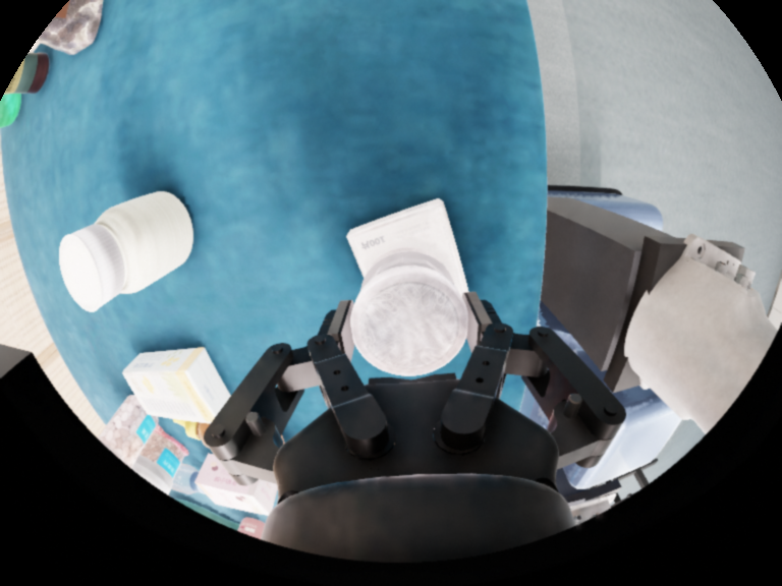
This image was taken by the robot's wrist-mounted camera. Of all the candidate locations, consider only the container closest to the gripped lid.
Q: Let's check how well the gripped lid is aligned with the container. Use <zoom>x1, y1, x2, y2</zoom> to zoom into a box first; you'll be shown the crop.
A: <zoom>310, 230, 490, 410</zoom>
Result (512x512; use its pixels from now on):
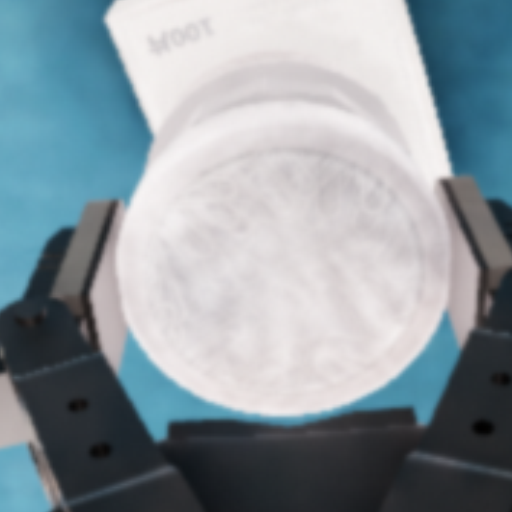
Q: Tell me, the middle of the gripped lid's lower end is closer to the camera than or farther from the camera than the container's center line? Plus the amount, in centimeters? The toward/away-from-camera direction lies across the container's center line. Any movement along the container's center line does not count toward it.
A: closer, 0.27 cm
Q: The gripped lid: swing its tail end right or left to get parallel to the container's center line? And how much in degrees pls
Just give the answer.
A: right, 0.9 degrees
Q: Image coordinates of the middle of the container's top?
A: (281, 208)
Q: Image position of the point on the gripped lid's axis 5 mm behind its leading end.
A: (284, 269)
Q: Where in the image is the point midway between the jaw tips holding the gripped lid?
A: (282, 235)
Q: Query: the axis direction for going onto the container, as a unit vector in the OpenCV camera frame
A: [0.00, -0.43, 0.90]
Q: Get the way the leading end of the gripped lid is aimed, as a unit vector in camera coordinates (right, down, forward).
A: [0.03, -0.36, 0.93]
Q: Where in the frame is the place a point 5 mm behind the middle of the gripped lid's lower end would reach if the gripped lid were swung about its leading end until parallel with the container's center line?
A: (285, 271)
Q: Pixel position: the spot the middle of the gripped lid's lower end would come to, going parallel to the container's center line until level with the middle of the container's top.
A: (277, 198)
